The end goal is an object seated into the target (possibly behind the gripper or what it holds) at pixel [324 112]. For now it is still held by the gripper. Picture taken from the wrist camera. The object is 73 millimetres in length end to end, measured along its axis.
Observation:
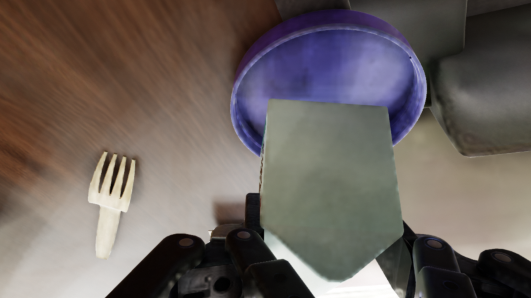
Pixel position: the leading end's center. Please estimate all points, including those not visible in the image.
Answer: (316, 131)

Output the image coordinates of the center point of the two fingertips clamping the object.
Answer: (312, 212)

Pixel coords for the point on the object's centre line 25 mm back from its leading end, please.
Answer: (317, 179)

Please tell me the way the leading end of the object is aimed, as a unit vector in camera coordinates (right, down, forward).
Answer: [0.06, -0.88, 0.48]

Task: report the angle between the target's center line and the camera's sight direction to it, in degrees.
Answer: 42°

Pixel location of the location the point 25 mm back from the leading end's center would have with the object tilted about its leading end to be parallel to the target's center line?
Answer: (321, 171)

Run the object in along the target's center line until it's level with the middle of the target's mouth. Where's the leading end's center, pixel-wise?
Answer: (314, 118)

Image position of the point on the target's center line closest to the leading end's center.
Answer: (327, 125)

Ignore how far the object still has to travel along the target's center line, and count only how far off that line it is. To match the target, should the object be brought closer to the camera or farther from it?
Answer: Closer

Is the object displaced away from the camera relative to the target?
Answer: Yes

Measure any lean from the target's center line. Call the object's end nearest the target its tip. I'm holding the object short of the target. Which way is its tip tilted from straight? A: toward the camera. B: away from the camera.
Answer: A

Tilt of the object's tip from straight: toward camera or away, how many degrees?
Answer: Toward, 14°
